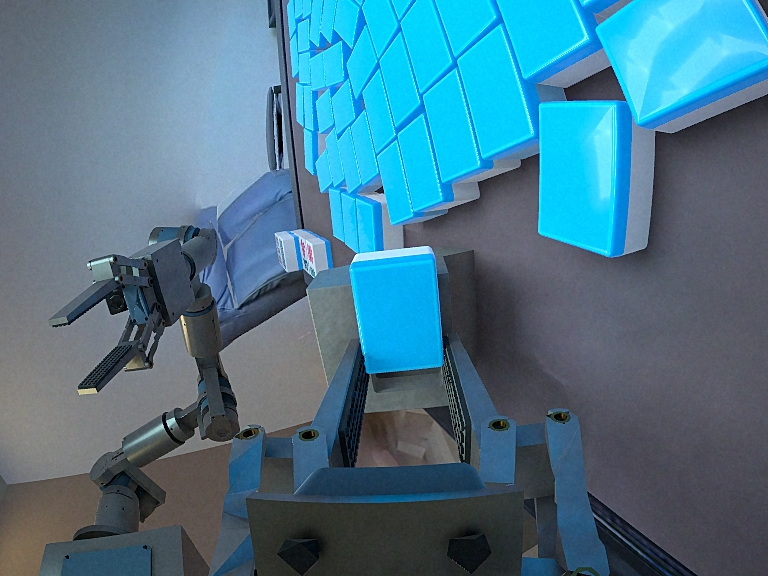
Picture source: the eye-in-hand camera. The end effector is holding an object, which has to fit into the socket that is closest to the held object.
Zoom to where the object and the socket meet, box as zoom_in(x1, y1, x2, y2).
zoom_in(200, 180, 520, 500)
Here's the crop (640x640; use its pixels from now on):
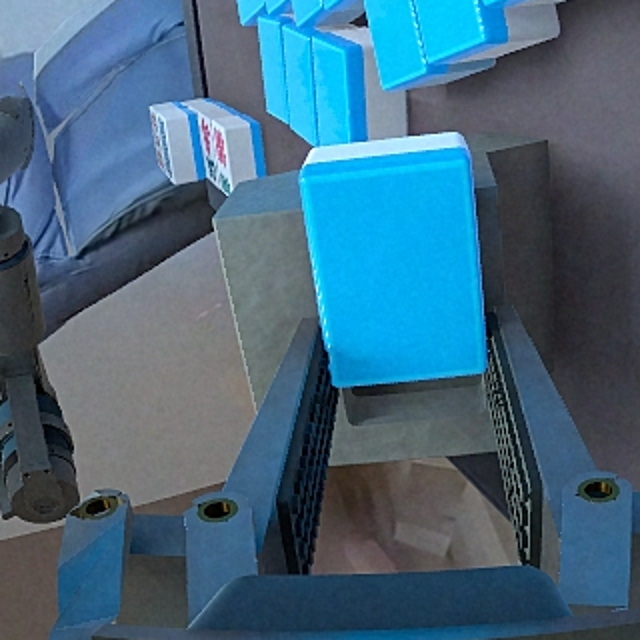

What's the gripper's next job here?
Move the object 3 mm right and 27 mm farther from the camera. Then guide it straight in.
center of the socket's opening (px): (405, 335)
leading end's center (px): (397, 242)
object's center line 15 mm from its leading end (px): (397, 263)
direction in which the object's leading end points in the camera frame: [0.03, -0.29, 0.96]
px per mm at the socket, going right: 3.9
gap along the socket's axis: 2 mm
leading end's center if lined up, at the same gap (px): (405, 340)
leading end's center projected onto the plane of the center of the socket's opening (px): (397, 238)
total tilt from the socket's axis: 2 deg
